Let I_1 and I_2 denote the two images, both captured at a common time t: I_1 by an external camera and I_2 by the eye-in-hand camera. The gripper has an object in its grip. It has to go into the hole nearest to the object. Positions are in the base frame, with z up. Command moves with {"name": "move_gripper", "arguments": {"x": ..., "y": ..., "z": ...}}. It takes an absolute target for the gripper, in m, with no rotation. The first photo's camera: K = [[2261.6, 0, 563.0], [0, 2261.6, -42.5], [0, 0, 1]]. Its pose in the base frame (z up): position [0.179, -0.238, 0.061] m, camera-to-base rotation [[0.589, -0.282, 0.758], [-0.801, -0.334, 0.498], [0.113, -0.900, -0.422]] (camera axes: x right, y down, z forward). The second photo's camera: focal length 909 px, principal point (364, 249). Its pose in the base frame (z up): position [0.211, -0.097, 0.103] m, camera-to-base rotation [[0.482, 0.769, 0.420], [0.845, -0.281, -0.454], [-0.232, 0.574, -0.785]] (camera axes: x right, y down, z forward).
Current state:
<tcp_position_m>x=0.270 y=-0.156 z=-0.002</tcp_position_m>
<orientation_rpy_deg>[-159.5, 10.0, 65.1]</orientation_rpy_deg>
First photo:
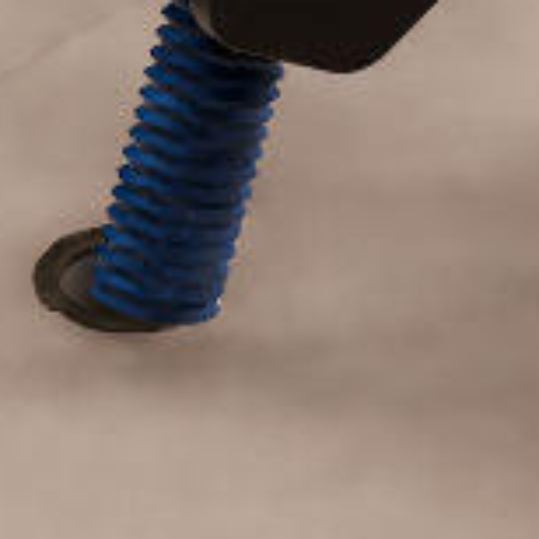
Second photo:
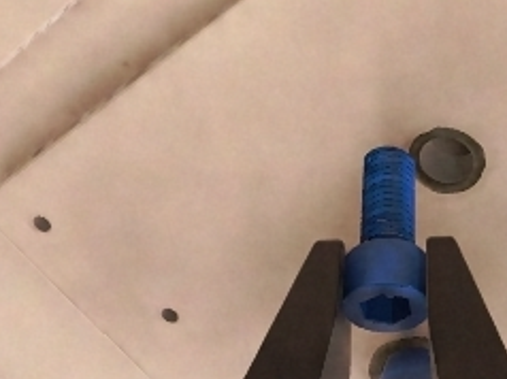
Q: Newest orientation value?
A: [-159.5, 10.0, 65.1]

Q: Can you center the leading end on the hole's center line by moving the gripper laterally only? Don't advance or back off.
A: {"name": "move_gripper", "arguments": {"x": 0.275, "y": -0.149, "z": -0.002}}

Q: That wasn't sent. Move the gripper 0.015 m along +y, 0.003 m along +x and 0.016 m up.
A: {"name": "move_gripper", "arguments": {"x": 0.273, "y": -0.141, "z": 0.014}}
